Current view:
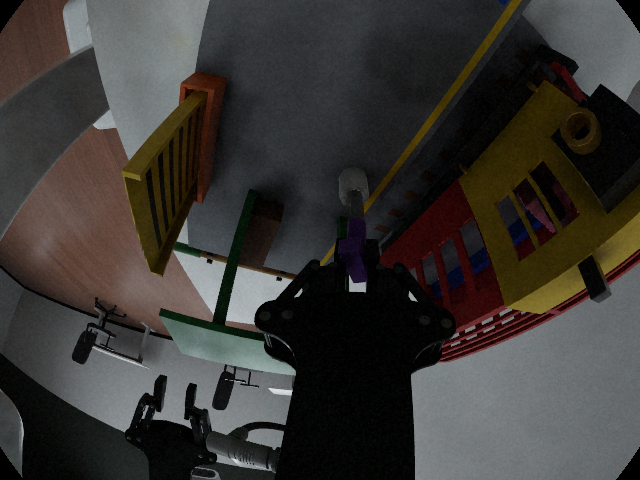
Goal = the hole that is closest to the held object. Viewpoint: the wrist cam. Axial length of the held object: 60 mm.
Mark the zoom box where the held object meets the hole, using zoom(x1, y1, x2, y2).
zoom(320, 160, 420, 260)
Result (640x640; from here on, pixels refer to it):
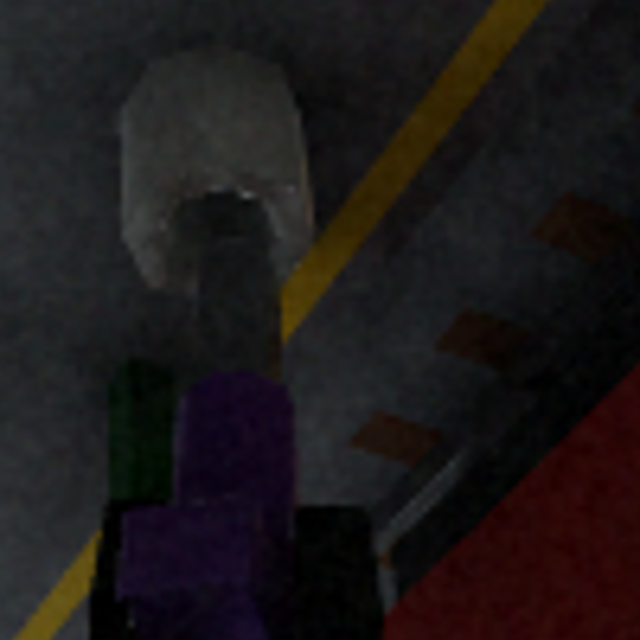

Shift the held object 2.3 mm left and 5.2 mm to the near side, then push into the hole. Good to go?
Not yet. That move goes the wrong way. Tilt the held object's back end 3.5 degrees right, pivoting on its leading end. Move the held object 2.3 mm left and 5.2 mm to the far side. Then slide it straight in.

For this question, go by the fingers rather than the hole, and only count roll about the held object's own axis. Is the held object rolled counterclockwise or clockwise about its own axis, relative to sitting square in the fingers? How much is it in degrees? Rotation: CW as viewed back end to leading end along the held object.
Unclear from this view: somewhere between 4.0 degrees clockwise and 28.0 degrees counterclockwise. A closer look or another angle would help.

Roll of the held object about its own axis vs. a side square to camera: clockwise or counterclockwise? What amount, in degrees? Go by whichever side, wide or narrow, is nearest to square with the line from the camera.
Can't tell exactly from this view: probably between 10.0 degrees clockwise and 21.0 degrees counterclockwise. A closer look or another angle would help.

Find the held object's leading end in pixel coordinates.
(239, 253)

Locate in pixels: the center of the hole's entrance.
(219, 239)

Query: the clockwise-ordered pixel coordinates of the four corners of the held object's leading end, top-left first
(204, 236), (261, 227), (274, 269), (218, 278)

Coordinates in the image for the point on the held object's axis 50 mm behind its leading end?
(232, 609)

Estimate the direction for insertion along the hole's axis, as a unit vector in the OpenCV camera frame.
[0.04, -0.80, 0.60]

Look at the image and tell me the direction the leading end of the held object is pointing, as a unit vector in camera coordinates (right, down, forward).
[0.11, -0.79, 0.61]

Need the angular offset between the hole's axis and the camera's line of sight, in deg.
43.5 degrees

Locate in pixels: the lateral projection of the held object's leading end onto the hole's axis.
(222, 286)

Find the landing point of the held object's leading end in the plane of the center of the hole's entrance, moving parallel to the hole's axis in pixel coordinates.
(236, 206)
